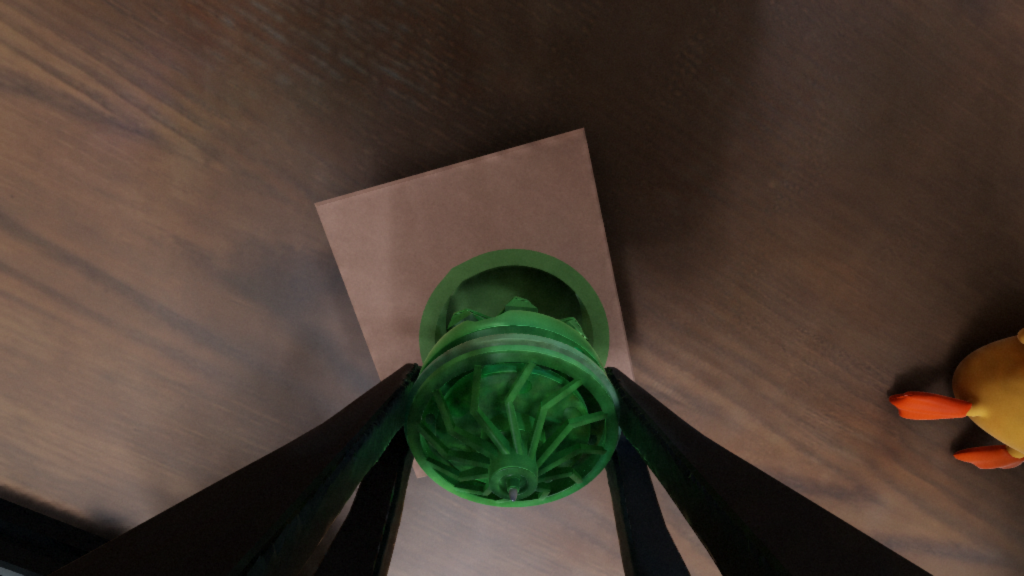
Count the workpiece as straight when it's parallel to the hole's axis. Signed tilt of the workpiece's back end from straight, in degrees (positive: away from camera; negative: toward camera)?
+12°

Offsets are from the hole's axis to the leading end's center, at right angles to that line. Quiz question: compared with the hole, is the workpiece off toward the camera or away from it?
Away from it
